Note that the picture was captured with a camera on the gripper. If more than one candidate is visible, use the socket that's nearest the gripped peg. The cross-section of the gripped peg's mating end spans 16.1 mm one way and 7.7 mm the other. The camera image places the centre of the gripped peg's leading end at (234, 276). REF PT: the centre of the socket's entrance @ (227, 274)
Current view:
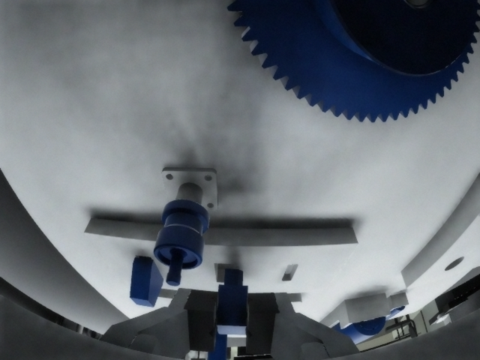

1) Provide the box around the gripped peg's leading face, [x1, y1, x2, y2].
[225, 268, 243, 283]
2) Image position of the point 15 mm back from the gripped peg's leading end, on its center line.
(232, 307)
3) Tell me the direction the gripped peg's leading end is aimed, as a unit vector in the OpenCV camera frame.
[0.03, -0.67, 0.74]
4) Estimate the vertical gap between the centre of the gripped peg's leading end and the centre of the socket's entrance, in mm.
1.1
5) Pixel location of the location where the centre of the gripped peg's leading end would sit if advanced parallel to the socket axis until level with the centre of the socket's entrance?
(234, 274)
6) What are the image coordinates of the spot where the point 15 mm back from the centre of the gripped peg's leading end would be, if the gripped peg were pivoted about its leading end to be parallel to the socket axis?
(233, 307)
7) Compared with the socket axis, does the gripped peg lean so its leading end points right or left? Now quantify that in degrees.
0.8° right
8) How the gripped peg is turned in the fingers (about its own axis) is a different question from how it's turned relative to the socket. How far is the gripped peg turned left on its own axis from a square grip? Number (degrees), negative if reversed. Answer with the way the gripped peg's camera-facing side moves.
0.4
